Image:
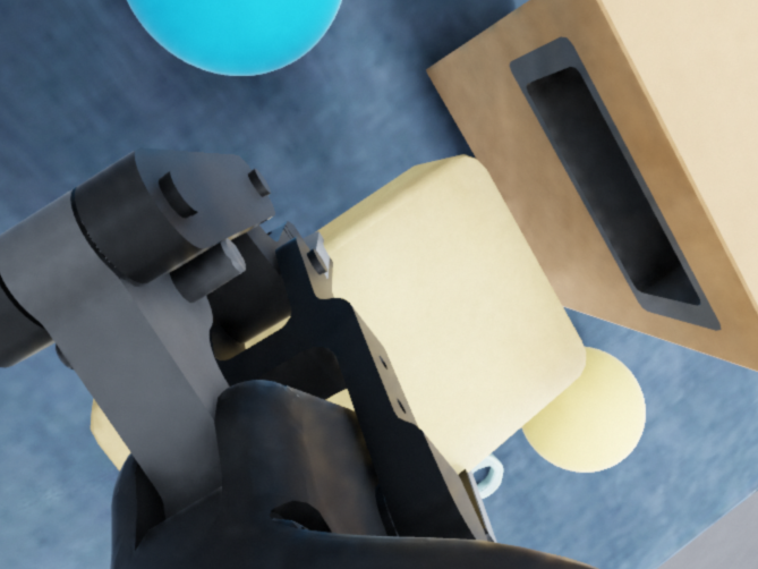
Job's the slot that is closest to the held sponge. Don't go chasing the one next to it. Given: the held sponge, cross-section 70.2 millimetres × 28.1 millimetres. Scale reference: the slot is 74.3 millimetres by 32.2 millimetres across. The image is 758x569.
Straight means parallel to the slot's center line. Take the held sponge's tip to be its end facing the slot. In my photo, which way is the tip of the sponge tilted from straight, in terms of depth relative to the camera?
Away from the camera
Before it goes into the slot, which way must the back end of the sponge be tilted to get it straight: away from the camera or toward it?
The back end must be tilted 9° away from the camera.
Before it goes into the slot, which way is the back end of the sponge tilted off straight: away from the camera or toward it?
The back end is tilted 9° toward the camera.
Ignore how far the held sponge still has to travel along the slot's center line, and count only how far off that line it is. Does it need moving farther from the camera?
No.
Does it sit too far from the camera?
Yes.
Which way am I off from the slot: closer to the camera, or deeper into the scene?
Deeper into the scene.
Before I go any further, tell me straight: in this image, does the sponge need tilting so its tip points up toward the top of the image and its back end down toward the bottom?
No
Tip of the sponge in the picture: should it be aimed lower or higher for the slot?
lower
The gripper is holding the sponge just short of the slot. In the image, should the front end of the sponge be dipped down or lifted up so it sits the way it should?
down
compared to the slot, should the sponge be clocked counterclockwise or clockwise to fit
counterclockwise
